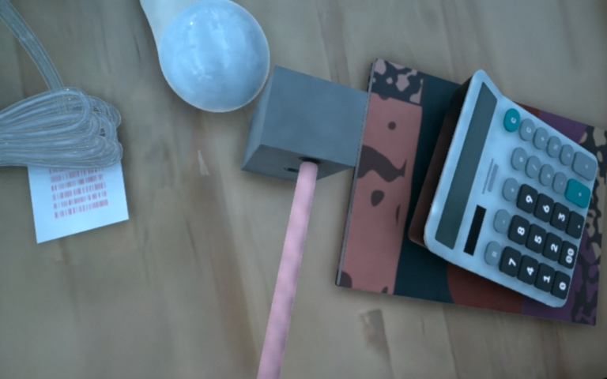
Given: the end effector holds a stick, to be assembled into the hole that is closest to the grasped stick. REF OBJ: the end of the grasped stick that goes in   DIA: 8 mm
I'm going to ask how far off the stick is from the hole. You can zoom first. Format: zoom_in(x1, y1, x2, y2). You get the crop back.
zoom_in(270, 130, 370, 230)
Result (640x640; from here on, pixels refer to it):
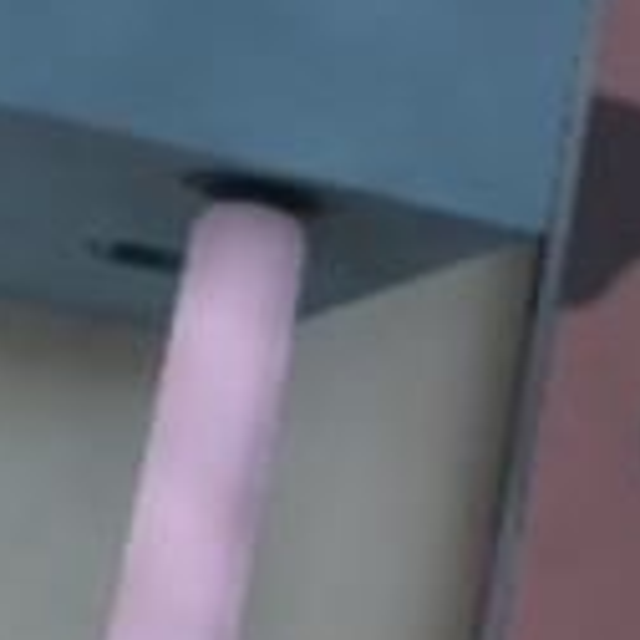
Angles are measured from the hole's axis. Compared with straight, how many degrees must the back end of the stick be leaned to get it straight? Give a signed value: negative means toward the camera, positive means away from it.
+9°
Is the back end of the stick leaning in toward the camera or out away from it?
toward
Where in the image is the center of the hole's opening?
[261, 193]
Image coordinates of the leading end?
[253, 216]
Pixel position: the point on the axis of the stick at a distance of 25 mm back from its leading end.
[188, 555]
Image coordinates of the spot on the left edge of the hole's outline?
[192, 180]
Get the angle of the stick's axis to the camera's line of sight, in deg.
69 degrees
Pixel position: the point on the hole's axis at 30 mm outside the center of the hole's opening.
[184, 612]
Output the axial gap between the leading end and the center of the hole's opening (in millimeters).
1.6 mm
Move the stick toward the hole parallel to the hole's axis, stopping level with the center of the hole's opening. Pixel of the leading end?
[257, 193]
